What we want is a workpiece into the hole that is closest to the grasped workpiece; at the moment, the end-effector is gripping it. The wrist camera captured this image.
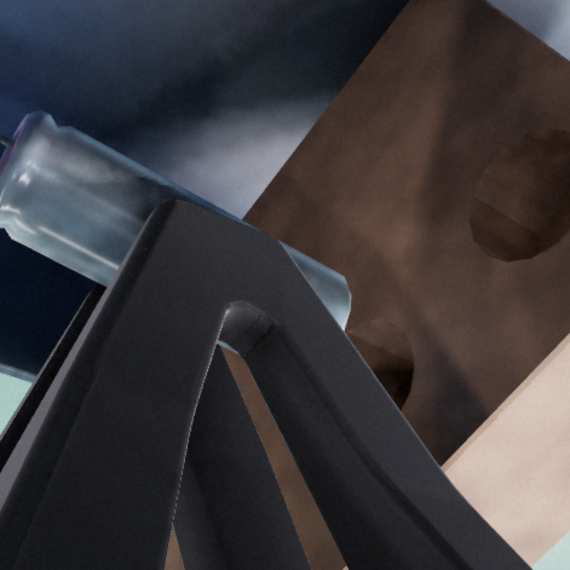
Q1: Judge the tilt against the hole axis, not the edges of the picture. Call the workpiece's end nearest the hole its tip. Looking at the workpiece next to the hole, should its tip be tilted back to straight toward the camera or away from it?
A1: Its tip should be tilted back away from the camera.

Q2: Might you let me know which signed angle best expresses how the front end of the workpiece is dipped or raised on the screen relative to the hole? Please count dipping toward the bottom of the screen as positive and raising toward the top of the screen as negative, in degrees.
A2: +3°

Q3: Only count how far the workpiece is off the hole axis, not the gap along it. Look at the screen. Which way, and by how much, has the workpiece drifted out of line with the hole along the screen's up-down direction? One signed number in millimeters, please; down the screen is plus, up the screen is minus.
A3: -4 mm

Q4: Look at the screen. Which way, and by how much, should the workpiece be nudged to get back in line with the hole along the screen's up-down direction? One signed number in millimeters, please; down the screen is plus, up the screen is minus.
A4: +4 mm

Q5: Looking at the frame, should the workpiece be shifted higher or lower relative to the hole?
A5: Lower

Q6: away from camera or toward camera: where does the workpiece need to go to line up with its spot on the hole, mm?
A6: away from camera, 8 mm
